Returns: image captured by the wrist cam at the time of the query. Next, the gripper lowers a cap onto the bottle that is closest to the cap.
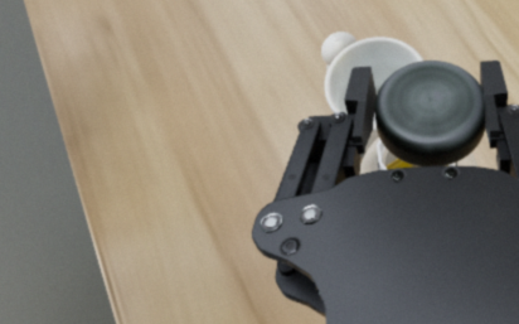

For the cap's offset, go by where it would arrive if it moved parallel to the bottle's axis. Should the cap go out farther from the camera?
Yes
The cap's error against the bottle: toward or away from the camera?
Toward
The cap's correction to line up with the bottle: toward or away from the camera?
Away
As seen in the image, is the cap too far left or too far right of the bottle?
Too far right
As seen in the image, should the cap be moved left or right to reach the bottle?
Left
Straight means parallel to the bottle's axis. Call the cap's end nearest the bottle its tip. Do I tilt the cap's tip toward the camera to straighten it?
No.
